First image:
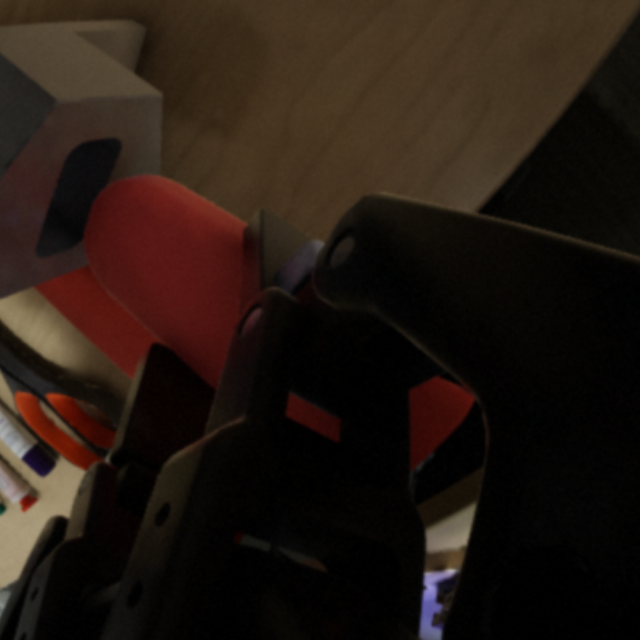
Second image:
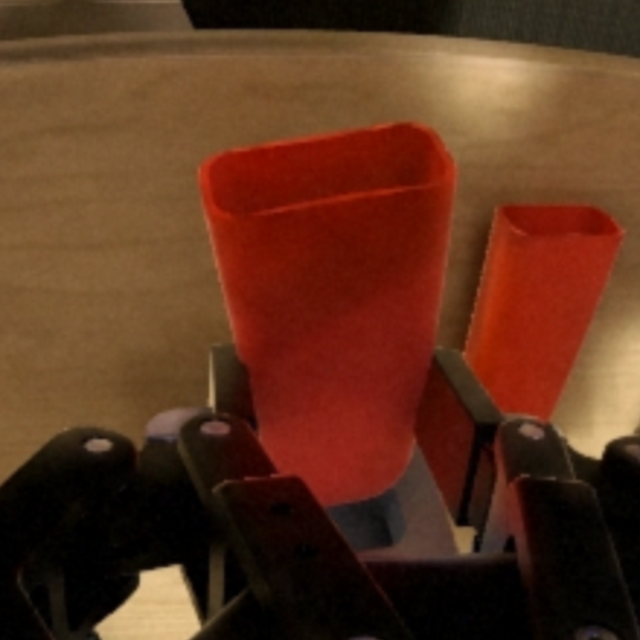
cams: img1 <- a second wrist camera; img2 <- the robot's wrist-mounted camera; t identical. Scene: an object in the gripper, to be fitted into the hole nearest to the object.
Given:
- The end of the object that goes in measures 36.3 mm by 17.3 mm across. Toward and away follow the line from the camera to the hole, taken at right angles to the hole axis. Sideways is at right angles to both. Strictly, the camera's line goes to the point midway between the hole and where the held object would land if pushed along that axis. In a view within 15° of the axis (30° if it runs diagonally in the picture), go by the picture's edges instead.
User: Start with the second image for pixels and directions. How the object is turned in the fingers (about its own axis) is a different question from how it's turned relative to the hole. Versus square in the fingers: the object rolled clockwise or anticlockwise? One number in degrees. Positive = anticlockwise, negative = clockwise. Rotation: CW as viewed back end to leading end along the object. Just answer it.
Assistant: 7

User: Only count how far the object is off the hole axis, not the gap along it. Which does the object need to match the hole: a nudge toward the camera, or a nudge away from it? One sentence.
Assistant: It needs a nudge toward the camera.

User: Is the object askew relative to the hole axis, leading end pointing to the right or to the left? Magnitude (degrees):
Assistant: Right, 6°

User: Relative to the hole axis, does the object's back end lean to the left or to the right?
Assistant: Left

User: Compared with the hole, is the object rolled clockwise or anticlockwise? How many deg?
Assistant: Clockwise, 1°

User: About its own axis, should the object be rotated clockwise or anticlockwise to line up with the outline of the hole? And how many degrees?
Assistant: Anticlockwise, 1°

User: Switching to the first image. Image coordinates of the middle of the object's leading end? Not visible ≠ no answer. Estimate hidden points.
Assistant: [103, 210]

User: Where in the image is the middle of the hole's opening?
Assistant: [77, 200]

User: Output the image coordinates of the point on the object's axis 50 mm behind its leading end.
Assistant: [243, 316]

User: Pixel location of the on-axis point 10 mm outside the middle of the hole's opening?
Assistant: [100, 223]

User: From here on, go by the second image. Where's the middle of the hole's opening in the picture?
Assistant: [331, 521]

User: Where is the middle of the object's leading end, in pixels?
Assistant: [338, 482]

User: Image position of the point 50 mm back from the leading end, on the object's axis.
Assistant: [336, 368]

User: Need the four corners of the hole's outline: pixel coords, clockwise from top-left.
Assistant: [251, 499], [392, 476], [411, 542], [264, 567]

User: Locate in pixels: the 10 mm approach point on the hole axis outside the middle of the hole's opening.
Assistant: [334, 503]

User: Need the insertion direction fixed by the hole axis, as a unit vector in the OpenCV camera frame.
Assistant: [0.08, 0.57, 0.82]

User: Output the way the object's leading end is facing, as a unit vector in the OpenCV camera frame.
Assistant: [0.18, 0.57, 0.80]

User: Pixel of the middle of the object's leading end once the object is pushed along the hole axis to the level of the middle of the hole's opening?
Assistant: [337, 487]

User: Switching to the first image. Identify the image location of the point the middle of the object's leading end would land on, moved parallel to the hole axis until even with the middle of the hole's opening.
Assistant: [97, 205]
